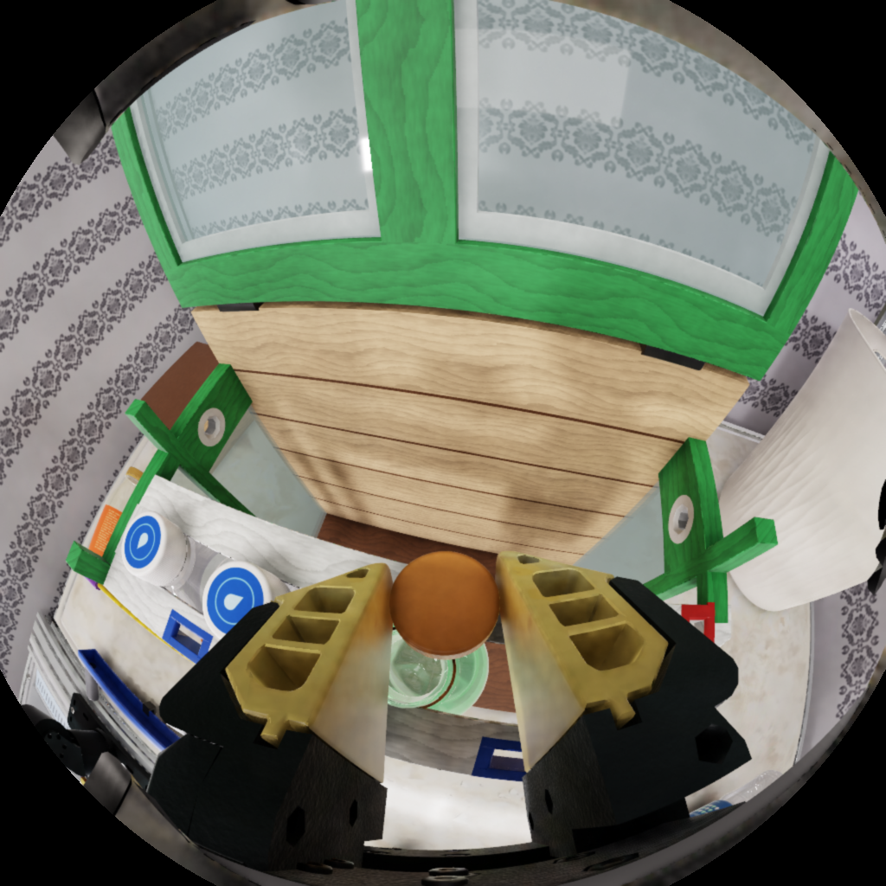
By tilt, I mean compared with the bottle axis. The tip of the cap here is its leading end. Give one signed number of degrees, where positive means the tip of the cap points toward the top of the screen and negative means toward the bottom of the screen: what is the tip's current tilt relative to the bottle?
-5

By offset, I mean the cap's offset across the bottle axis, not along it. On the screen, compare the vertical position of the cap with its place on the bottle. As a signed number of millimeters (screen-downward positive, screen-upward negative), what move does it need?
+18 mm

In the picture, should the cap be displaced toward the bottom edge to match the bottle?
Yes

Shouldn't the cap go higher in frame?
No

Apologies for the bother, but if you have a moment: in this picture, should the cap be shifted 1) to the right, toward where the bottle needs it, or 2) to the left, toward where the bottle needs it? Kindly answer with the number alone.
2

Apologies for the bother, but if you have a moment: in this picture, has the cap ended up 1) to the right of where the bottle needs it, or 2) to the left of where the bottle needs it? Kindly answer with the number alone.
1
